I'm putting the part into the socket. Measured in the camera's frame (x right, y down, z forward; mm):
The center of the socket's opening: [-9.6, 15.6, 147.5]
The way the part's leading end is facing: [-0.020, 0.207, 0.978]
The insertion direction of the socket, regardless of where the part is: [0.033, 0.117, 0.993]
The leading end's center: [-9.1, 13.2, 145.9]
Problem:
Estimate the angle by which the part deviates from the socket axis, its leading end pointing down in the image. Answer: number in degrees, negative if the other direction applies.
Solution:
5
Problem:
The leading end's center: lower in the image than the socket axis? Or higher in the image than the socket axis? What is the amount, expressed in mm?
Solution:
higher, 2.2 mm
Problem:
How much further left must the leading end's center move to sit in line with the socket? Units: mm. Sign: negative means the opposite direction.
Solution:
0.5
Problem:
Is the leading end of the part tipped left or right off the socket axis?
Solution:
left
